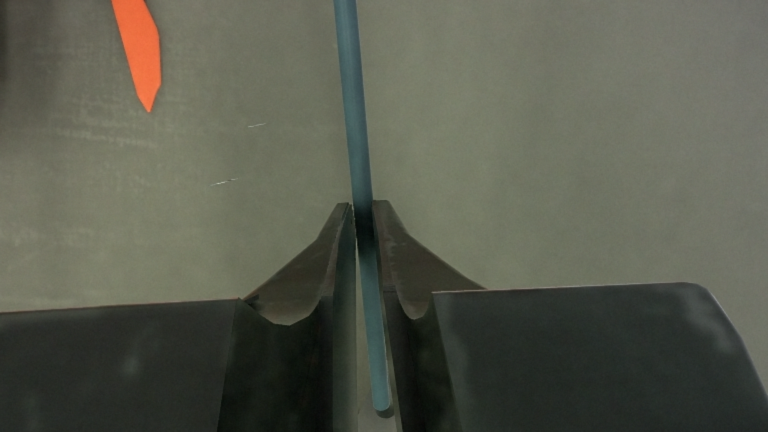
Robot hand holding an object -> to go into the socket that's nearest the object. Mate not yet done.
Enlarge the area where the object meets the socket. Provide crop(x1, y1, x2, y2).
crop(340, 322, 450, 432)
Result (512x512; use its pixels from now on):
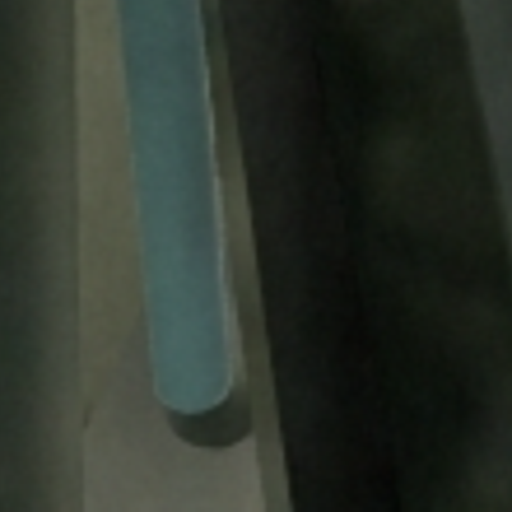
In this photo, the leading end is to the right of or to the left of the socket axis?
left
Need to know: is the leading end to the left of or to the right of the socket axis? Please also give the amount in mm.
2 mm left
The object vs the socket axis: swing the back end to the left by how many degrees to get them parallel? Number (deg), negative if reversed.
0
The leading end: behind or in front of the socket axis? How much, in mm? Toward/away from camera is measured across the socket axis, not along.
2 mm in front
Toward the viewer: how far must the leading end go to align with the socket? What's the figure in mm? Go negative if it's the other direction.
-2
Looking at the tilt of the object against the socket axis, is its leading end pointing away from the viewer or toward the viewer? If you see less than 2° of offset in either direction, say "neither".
toward
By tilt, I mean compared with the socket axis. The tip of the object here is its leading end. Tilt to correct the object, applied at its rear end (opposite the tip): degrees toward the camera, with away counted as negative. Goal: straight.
4°
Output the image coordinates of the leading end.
[193, 386]
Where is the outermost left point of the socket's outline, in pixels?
[162, 406]
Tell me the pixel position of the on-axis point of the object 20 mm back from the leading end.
[178, 226]
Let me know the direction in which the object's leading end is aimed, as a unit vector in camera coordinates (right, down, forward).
[0.06, 0.85, 0.52]
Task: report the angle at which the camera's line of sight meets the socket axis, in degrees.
33
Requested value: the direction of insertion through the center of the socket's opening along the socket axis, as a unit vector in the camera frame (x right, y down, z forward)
[0.05, 0.81, 0.58]
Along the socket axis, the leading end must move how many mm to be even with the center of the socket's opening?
6 mm
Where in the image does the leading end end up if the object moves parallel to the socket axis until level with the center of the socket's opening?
[196, 428]
